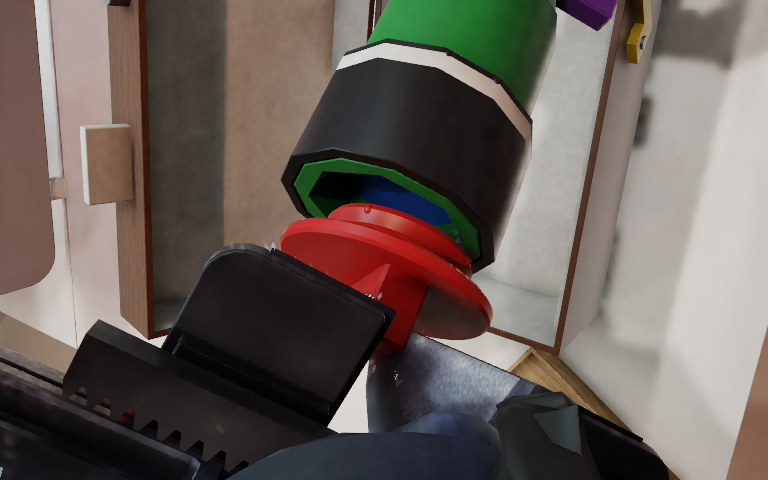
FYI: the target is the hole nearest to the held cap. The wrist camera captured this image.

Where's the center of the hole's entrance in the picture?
[385, 220]

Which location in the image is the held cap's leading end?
[400, 244]

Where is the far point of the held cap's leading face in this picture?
[389, 268]

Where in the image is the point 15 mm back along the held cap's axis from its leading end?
[379, 294]

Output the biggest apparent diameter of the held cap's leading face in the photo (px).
154 px

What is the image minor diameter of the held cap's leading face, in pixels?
58 px

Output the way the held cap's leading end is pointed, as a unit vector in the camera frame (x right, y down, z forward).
[0.37, -0.85, 0.37]

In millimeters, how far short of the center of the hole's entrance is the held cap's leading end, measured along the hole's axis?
4.8 mm

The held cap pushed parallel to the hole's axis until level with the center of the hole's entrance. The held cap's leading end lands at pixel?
[407, 229]

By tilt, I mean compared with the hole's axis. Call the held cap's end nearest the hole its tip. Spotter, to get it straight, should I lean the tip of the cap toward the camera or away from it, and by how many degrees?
Away from the camera, 2°

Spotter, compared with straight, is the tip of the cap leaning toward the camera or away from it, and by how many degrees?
Toward the camera, 2°

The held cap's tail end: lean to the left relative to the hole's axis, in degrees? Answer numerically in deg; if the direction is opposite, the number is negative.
0
